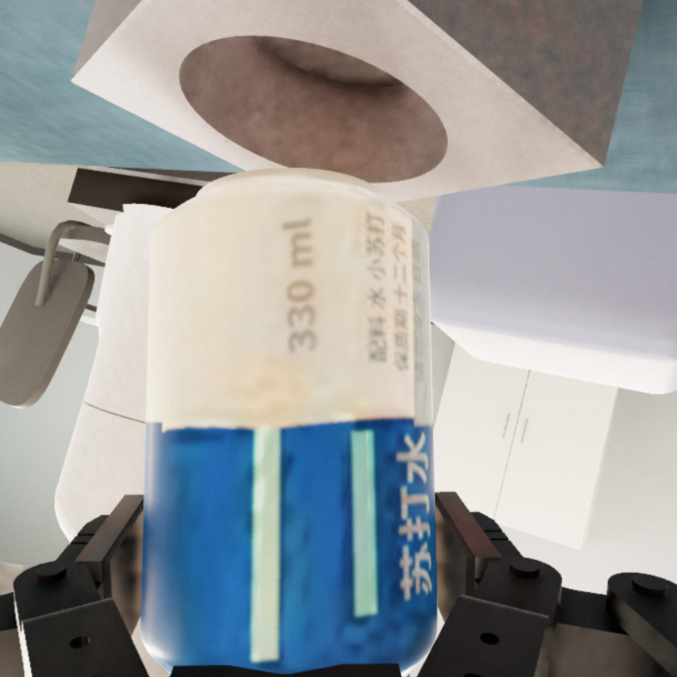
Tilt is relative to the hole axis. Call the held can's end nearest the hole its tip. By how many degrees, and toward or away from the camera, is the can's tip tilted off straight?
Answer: 3 degrees, away from the camera.

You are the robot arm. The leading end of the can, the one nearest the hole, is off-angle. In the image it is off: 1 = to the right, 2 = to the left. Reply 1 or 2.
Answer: 2
